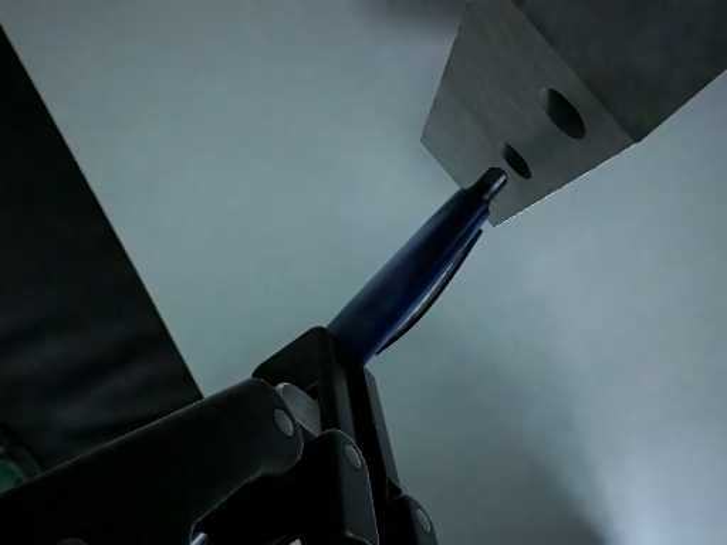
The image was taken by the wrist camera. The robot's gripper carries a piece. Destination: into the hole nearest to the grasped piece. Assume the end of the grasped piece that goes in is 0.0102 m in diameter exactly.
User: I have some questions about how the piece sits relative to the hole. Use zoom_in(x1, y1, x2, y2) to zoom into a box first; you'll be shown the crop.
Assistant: zoom_in(350, 90, 560, 300)
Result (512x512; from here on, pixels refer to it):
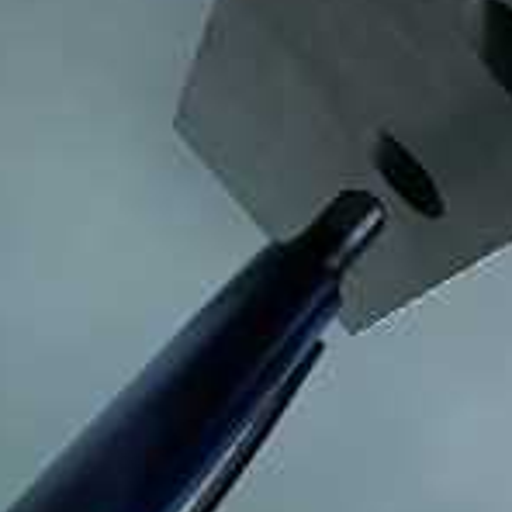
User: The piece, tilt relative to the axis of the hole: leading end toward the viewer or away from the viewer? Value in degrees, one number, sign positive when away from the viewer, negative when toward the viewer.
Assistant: 8
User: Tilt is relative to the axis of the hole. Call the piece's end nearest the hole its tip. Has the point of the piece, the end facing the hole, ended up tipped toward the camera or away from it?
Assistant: Away from it
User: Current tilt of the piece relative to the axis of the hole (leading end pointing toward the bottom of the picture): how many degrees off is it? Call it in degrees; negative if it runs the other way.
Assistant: -8
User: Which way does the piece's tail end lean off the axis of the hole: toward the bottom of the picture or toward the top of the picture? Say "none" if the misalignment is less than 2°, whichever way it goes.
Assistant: down
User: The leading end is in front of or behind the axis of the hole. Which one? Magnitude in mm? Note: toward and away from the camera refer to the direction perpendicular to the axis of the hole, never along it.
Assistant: 3.8 mm behind
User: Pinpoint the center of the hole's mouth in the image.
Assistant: (401, 172)
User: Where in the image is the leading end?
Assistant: (371, 200)
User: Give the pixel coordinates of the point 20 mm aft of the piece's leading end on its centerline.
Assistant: (246, 339)
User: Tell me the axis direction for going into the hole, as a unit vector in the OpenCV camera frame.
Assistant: [0.77, -0.64, 0.03]
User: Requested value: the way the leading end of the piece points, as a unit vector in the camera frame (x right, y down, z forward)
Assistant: [0.66, -0.73, 0.18]
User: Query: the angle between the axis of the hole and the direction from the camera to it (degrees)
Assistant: 73
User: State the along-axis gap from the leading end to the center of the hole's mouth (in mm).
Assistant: 3.0
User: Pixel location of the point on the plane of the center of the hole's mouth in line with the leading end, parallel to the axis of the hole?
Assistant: (394, 181)
